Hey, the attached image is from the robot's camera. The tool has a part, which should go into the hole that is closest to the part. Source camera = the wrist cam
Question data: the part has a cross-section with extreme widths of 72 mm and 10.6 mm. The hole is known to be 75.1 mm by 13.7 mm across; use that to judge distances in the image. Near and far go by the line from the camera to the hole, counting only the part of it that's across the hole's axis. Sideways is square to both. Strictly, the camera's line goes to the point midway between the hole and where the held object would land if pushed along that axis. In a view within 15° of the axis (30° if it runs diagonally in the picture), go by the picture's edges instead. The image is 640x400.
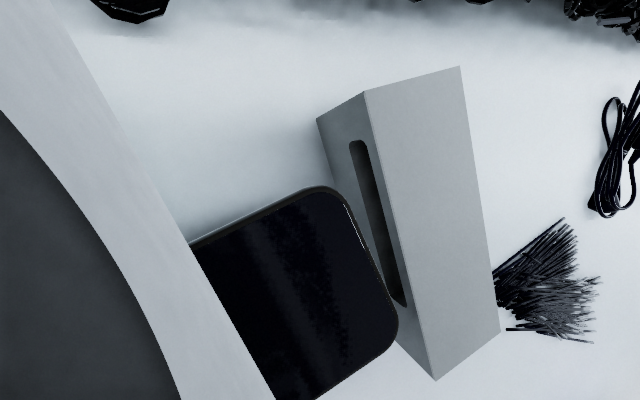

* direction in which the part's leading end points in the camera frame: [0.88, -0.44, 0.20]
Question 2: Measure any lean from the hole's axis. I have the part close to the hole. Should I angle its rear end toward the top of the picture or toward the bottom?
Top
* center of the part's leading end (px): [370, 256]
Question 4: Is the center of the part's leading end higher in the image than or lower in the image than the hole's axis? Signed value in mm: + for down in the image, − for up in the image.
8
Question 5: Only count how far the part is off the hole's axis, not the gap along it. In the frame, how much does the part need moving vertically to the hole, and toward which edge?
8 mm, toward the top edge
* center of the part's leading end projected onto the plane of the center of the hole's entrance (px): [389, 246]
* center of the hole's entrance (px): [378, 228]
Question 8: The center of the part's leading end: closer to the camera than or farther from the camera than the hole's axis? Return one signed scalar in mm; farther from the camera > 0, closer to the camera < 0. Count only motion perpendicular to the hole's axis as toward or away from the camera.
0
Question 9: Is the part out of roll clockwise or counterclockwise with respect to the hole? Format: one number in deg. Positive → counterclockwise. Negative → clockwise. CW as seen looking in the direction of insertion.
7.1
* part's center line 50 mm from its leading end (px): [253, 324]
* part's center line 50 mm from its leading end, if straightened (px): [247, 318]
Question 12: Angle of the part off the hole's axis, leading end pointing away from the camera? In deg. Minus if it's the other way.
-6.4
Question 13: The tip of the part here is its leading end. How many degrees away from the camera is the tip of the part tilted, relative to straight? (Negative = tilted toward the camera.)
-6.4°
